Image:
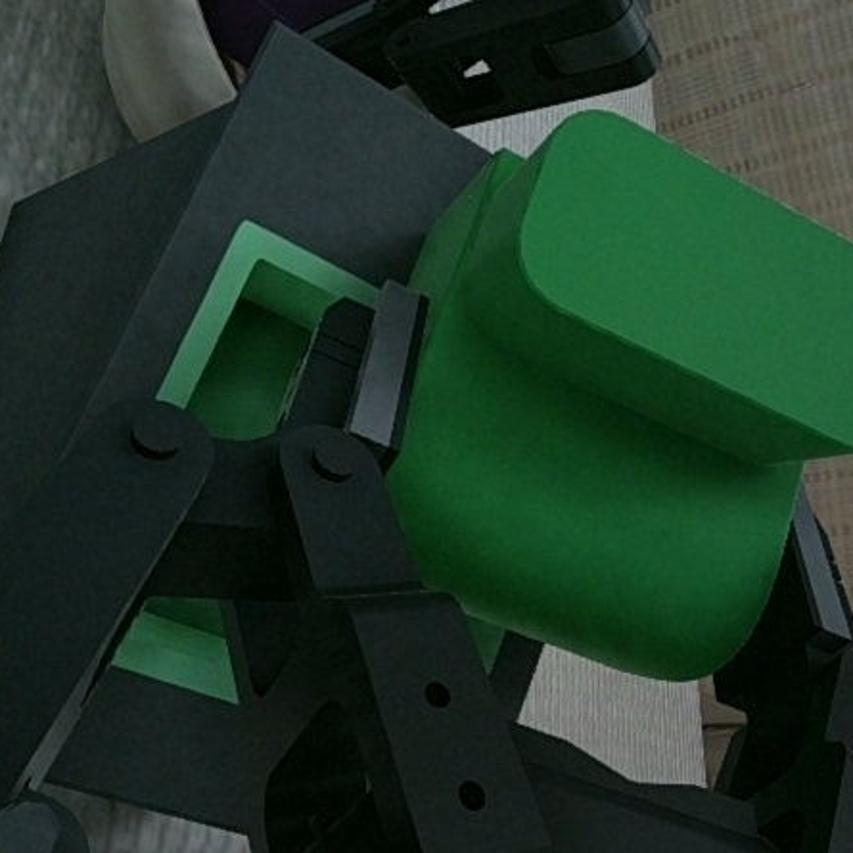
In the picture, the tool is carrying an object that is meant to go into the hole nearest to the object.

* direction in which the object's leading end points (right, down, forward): [-0.33, 0.17, 0.93]
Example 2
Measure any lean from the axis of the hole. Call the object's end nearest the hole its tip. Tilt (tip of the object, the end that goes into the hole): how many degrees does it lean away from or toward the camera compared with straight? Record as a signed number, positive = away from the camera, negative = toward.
5°
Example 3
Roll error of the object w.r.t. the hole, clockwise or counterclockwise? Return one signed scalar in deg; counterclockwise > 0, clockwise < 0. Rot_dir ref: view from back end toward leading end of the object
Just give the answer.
1
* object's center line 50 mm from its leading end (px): (673, 407)
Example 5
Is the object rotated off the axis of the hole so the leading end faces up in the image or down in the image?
down
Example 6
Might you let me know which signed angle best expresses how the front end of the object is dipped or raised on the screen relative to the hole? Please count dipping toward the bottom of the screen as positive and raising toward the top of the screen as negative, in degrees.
+6°
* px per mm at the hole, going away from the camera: 5.5
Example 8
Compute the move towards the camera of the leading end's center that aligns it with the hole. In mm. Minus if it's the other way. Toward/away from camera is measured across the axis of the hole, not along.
30.0
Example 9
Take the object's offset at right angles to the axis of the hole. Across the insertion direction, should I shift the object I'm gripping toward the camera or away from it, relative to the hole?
I should shift it toward the camera.
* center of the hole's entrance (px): (351, 504)
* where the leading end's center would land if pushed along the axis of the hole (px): (510, 449)
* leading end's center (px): (527, 449)
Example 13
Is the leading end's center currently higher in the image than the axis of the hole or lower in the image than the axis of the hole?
higher
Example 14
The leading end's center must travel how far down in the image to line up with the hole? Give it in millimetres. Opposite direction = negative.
12.0
